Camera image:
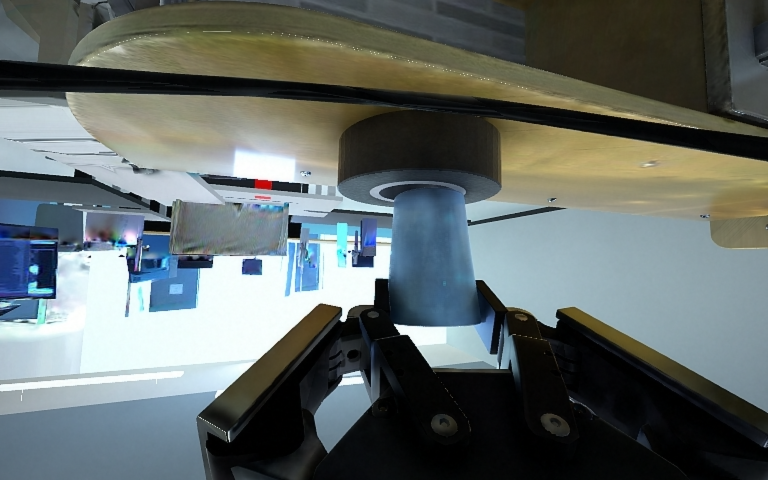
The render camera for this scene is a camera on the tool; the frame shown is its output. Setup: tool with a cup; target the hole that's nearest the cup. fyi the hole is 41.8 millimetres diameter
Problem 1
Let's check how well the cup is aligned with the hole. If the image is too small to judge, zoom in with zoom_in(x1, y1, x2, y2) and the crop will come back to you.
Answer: zoom_in(320, 140, 560, 380)
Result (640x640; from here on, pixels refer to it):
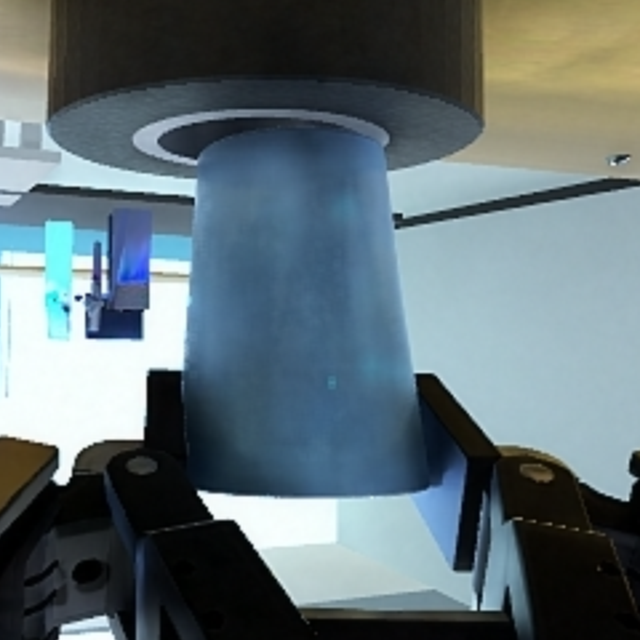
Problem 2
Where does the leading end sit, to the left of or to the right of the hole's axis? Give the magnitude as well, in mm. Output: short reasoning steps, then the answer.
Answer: Leading end at (289, 154), hole at (258, 143)
Gap along the axis ≈ 1.9 mm
Pushed straight in, it lands at (289, 145)
Its miss has a component of 30.8 px to the right
Scale that way ≈ 4.9 px/mm
Offset = 30.8 / 4.9 = 6.3 mm
Answer: right, 6.3 mm
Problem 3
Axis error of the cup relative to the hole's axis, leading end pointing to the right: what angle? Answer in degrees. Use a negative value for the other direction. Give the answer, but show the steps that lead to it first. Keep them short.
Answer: Leading end at (289, 154)
50 mm back along its center line: (296, 400)
If it were straight, that would be at (287, 399)
The difference has a component of 8.6 px to the right
At about 5.08 px/mm, that's 8.6 / 5.08 = 1.7 mm
Its tail end leans asin(1.7 / 50) = 2° that way, so its leading end points to the left
Answer: -2
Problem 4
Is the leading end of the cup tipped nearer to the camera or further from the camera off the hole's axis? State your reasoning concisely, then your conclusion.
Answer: If it were straight, the cup would be seen about 78° from end-on
It's seen about 73° from end-on
Its tail end leans 78 - 73 = 5° nearer to the camera, so its leading end points further from the camera
Answer: further
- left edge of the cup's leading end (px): (197, 158)
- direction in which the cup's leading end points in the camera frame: [0.00, -0.99, 0.15]
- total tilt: 5°
